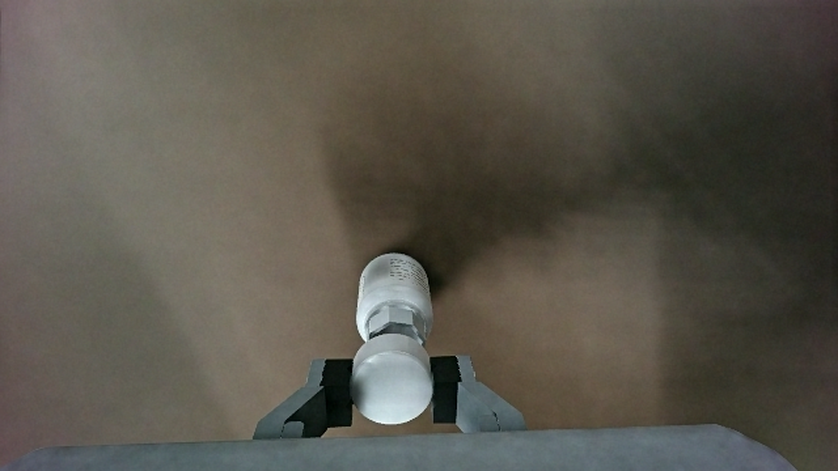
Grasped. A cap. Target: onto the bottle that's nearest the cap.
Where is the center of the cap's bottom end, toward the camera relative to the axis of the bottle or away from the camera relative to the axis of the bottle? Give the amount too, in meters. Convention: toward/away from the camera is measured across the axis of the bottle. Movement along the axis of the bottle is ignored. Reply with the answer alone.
0.0020 m away
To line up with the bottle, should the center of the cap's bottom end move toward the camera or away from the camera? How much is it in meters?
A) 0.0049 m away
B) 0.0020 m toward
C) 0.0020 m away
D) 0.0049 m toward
B
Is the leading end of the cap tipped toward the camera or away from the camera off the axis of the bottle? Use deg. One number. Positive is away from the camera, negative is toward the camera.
+7
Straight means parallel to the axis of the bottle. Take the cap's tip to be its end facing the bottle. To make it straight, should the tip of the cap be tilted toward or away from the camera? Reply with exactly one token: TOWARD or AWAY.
TOWARD
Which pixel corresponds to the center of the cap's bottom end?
(391, 368)
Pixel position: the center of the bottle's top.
(396, 347)
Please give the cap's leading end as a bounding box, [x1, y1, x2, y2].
[352, 333, 430, 401]
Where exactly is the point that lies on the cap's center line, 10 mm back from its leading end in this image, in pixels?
(391, 383)
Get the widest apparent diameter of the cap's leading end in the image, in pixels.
78
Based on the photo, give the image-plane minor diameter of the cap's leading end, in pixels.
68
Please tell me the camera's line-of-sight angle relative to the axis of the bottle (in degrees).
37
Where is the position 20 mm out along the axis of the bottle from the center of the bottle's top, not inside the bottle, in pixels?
(397, 381)
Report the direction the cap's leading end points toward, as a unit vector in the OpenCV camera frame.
[-0.05, -0.29, 0.96]
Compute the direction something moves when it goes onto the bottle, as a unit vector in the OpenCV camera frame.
[-0.06, -0.40, 0.91]
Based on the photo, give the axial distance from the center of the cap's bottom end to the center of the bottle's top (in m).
0.0103
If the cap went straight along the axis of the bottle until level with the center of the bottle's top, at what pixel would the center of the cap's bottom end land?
(391, 351)
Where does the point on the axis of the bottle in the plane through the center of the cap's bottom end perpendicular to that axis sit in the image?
(396, 363)
